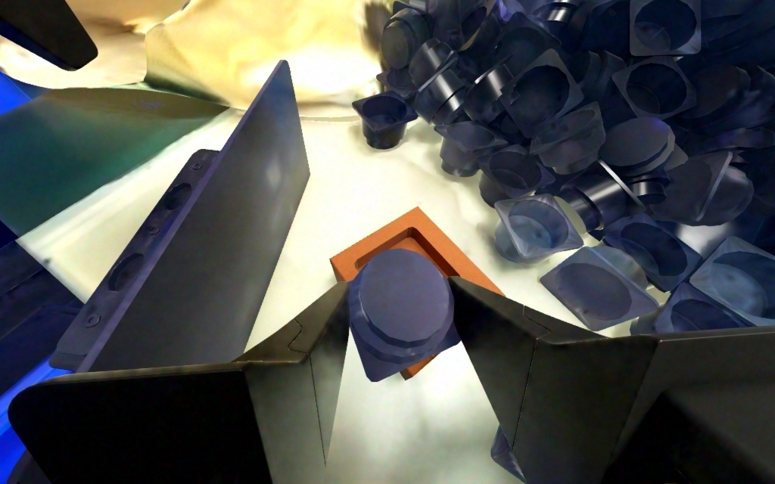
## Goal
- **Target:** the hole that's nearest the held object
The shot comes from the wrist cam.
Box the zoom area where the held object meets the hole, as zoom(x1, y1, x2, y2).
zoom(200, 74, 610, 484)
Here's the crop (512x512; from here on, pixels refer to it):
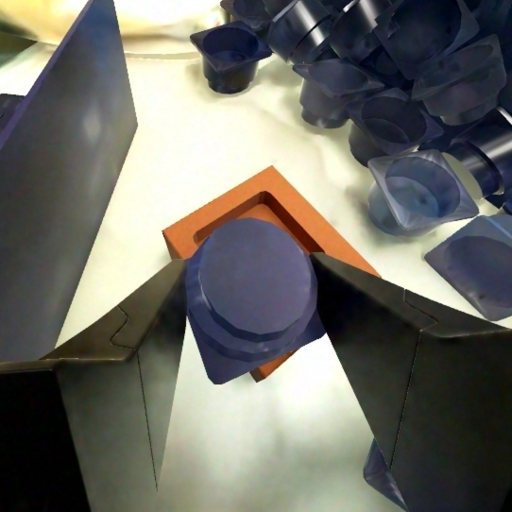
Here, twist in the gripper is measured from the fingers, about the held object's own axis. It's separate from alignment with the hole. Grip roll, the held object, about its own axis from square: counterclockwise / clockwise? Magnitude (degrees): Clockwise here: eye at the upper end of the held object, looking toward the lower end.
19° counterclockwise
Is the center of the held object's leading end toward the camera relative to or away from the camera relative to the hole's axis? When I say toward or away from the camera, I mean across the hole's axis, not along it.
toward
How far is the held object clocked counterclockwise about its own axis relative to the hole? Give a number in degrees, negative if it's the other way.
-14
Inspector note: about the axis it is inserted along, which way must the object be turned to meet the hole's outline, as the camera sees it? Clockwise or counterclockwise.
counterclockwise
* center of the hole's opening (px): (259, 246)
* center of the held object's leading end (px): (247, 299)
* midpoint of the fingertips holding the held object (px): (244, 271)
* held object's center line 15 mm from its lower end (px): (250, 285)
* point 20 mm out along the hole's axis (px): (264, 225)
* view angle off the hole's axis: 25°
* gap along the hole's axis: 14.9 mm
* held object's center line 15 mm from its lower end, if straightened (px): (250, 286)
